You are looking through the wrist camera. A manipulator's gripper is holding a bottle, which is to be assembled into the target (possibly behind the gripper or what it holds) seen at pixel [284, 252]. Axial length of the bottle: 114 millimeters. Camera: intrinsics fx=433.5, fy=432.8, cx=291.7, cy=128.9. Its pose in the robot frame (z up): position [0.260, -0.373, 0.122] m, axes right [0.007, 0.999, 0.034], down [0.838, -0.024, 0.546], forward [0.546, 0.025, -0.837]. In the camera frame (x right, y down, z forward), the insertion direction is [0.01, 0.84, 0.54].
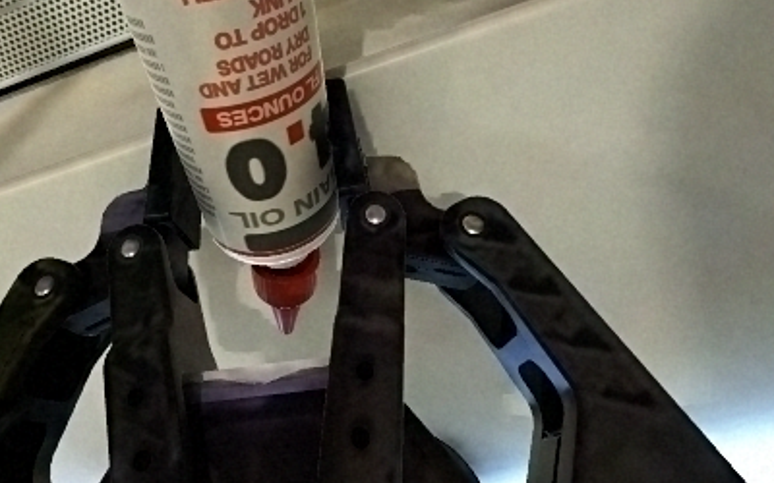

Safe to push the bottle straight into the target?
No. Tilt the bottle's tail end 9 degrees to the right, pivoting on its leading end. Then slide it straight in.
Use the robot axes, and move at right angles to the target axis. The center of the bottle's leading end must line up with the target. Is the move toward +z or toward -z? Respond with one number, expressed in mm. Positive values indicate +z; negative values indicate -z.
0.1
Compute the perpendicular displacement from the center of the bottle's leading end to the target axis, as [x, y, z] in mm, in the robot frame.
[0.0, 0.2, 0.1]
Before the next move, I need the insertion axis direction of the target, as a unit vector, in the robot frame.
[1.00, 0.00, 0.00]
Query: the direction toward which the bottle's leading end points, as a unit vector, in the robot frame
[0.99, 0.16, -0.02]
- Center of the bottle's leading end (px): (283, 245)
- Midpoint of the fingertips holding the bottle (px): (257, 109)
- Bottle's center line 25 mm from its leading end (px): (269, 190)
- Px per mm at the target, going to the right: 2.9
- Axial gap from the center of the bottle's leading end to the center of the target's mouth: 3.4 mm
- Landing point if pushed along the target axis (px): (284, 252)
